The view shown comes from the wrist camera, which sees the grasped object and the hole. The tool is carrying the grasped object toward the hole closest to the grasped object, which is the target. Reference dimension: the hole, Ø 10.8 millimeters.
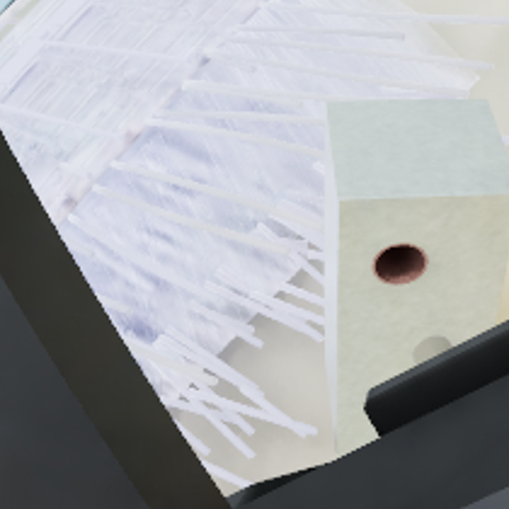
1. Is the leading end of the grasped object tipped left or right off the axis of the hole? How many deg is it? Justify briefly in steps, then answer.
Leading end at (431, 350)
10 mm back along its center line: (450, 385)
If it were straight, that would be at (439, 389)
The difference has a component of 12.1 px right
At about 5.4 px/mm, that's 12.1 / 5.4 = 2.2 mm
Its tail end leans asin(2.2 / 10) = 13° that way, so its leading end points left
So: Left, 13°
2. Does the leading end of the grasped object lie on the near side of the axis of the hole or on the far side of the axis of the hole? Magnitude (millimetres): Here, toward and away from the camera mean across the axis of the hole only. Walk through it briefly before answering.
Leading end at (431, 350), hole at (400, 264)
Gap along the axis ≈ 29.0 mm
Pushed straight in, it lands at (410, 251)
Its miss has a component of 10.8 px to the near side
Scale that way ≈ 3.43 px/mm
Offset = 10.8 / 3.43 = 3.1 mm
So: Near side, 3.1 mm
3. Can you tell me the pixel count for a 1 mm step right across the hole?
4.7
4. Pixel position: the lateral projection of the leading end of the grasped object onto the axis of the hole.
(419, 363)
